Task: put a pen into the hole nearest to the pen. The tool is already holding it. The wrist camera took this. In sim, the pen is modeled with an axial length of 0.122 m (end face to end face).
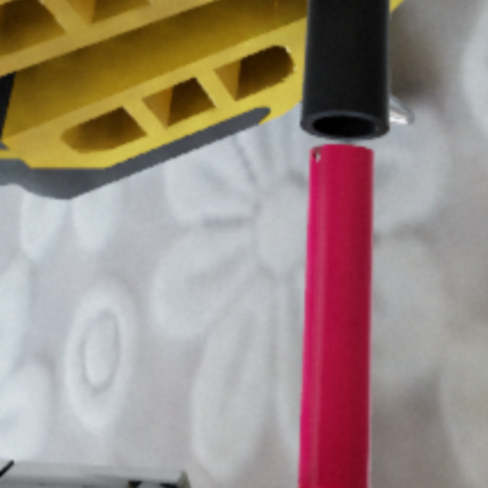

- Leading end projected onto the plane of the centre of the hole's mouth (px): (343, 125)
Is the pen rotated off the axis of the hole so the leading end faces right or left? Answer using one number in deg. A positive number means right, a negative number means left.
-1
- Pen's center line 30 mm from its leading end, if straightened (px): (332, 437)
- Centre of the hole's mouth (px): (344, 126)
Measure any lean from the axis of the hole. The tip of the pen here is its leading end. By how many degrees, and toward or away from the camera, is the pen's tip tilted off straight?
7 degrees, toward the camera.
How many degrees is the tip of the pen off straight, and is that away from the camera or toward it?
7°, toward the camera
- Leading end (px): (342, 151)
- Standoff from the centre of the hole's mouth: 3.1 mm
